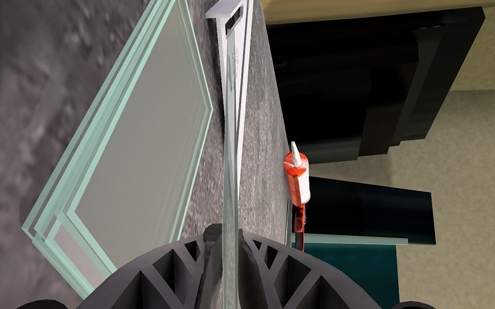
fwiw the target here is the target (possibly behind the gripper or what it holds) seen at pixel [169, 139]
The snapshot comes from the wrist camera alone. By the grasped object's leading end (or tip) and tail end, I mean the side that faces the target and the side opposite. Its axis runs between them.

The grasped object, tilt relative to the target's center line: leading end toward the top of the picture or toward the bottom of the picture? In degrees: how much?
0°

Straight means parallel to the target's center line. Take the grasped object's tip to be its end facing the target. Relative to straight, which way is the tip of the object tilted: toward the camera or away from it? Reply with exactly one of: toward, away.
toward

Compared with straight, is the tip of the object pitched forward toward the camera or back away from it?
The tip is pitched forward toward the camera.

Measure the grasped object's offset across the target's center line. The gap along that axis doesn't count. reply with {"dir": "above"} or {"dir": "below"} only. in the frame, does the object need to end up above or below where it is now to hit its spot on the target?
{"dir": "above"}

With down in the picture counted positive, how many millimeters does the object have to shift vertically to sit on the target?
-19 mm

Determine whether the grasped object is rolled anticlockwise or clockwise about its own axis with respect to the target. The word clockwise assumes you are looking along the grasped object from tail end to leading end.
Clockwise

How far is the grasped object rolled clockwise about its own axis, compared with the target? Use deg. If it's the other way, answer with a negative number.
+13

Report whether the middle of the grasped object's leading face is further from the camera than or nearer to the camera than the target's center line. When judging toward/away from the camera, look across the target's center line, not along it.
Nearer

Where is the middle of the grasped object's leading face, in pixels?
(226, 180)

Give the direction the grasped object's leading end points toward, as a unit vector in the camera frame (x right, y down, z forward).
[-1.00, 0.00, -0.04]

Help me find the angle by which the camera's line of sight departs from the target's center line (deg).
69°

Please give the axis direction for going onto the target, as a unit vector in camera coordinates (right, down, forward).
[-0.98, 0.00, 0.18]

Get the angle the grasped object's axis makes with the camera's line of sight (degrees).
89°

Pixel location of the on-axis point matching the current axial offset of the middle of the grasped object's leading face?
(228, 138)

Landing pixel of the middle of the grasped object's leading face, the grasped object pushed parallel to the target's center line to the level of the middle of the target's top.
(166, 179)
